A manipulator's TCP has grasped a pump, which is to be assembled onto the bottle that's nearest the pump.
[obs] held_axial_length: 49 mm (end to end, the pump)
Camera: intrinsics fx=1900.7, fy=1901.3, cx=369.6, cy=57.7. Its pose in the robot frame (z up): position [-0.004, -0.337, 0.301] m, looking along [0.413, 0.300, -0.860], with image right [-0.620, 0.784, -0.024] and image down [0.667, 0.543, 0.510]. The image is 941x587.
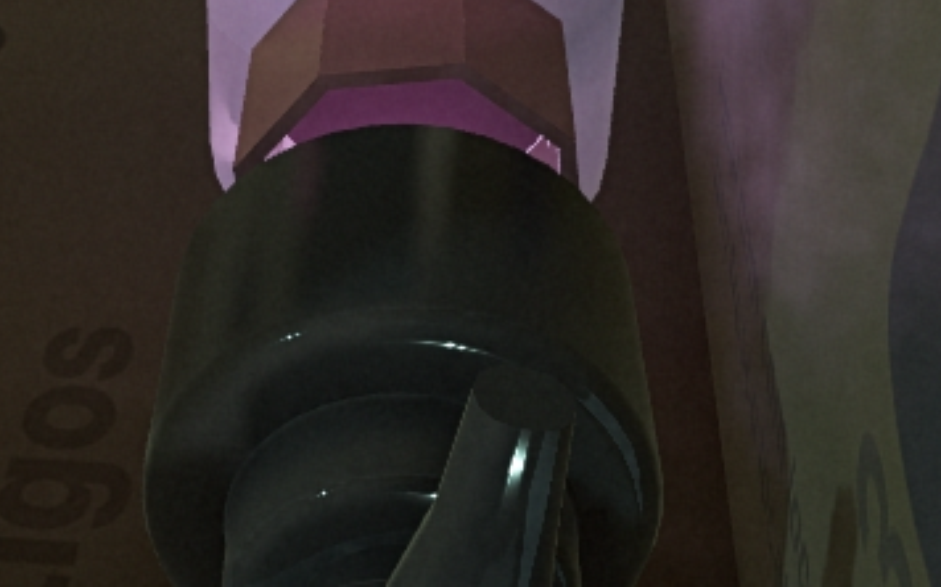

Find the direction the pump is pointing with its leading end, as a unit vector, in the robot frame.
[0.01, 0.00, -1.00]

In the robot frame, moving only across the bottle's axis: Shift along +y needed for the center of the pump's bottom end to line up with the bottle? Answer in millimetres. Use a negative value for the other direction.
-0.7
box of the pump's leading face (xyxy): [175, 123, 632, 487]

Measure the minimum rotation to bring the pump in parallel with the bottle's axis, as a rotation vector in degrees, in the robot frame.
[0, 0, 0]

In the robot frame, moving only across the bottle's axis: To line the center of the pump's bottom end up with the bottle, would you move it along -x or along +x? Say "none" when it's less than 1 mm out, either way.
-x

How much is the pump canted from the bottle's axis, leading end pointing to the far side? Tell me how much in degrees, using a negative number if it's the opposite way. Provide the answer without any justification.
0

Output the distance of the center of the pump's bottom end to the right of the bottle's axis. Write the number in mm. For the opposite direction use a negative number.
-0.4
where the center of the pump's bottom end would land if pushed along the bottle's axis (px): (404, 231)
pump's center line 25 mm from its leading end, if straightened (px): (399, 555)
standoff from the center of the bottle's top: 11.1 mm

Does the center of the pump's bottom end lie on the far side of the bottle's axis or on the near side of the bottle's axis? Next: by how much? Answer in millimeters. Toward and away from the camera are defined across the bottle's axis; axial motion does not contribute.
far side, 1.7 mm

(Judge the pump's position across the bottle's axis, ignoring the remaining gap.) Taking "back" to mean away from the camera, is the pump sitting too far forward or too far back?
too far back

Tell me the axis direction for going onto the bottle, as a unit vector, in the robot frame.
[0.00, 0.00, -1.00]
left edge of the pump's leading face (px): (174, 313)

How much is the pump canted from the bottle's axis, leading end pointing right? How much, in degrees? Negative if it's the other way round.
0
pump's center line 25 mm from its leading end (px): (401, 554)
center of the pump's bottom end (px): (403, 316)
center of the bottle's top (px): (410, 214)
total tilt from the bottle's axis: 0°
